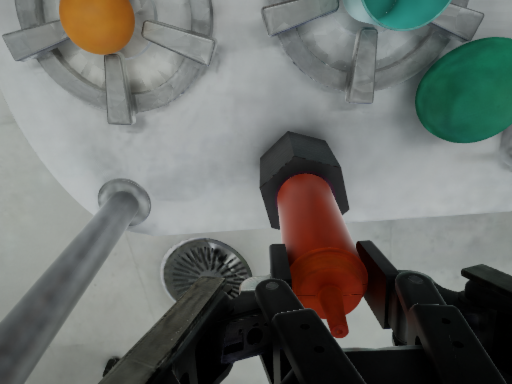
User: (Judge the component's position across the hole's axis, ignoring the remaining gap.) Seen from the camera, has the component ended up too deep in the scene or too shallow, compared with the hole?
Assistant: Too shallow
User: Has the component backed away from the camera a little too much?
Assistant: No
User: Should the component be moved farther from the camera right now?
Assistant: Yes
